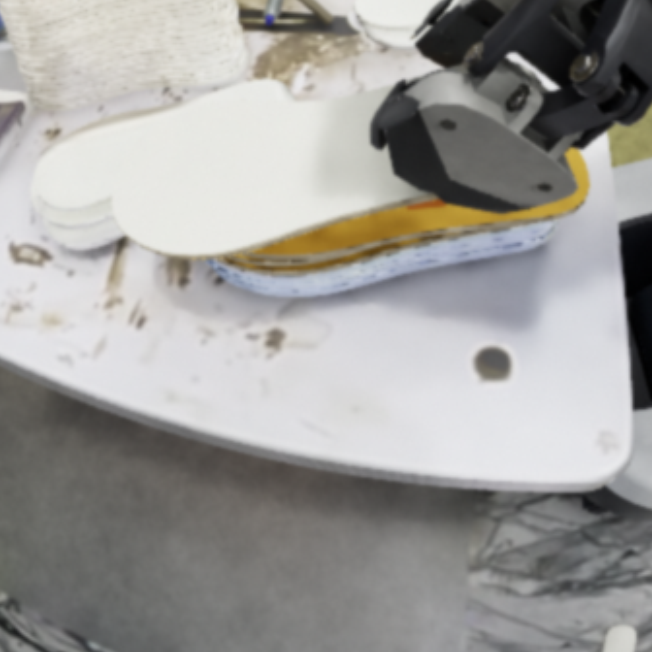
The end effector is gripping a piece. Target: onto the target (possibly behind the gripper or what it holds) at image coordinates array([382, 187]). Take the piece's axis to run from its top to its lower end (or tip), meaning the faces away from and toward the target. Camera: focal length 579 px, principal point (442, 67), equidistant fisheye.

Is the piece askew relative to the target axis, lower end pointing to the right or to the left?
Right
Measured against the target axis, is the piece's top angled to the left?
Yes
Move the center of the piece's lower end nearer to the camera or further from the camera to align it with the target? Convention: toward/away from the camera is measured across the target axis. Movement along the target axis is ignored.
Further
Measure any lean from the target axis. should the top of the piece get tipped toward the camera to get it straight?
no
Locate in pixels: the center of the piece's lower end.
(309, 167)
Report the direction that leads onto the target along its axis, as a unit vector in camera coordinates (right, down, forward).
[-0.02, 0.76, 0.64]
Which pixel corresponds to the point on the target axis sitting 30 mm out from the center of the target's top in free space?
(378, 142)
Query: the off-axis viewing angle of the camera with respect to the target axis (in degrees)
38
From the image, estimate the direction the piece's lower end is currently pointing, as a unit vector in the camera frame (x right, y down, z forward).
[0.18, 0.62, 0.76]
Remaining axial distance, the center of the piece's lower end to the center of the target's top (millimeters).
32.3 mm
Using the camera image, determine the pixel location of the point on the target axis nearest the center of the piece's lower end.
(378, 139)
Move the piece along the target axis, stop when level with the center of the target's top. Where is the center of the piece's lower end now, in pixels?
(320, 214)
